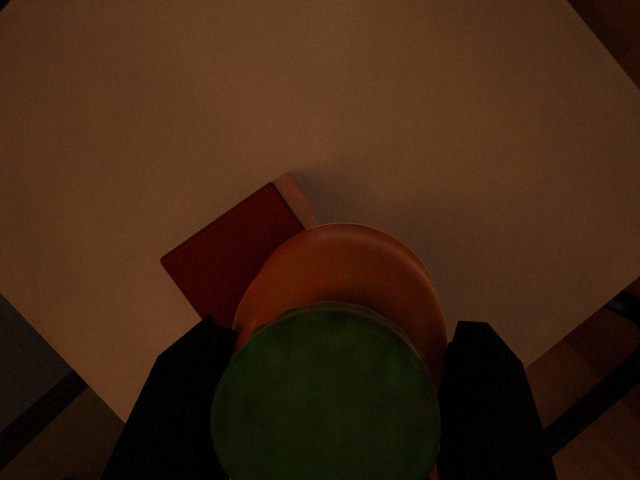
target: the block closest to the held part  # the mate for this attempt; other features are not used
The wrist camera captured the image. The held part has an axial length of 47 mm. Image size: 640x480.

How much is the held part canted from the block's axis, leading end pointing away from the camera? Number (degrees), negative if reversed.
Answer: -5
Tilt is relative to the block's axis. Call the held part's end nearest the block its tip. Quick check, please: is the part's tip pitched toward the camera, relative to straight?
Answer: Yes
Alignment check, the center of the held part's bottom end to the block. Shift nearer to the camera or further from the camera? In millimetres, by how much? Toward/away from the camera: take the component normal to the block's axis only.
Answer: 9.3 mm further
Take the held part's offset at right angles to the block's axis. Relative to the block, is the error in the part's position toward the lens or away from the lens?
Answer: Toward the lens
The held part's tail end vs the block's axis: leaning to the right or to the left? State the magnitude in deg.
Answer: 0°
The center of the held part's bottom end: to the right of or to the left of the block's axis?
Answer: right
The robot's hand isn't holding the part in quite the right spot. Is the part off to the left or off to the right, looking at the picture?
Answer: It's off to the right.
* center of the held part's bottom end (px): [344, 312]
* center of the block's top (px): [299, 342]
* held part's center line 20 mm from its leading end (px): [337, 357]
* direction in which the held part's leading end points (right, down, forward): [0.09, -0.26, 0.96]
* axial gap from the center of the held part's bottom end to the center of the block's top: 3.5 mm
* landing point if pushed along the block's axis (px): [345, 307]
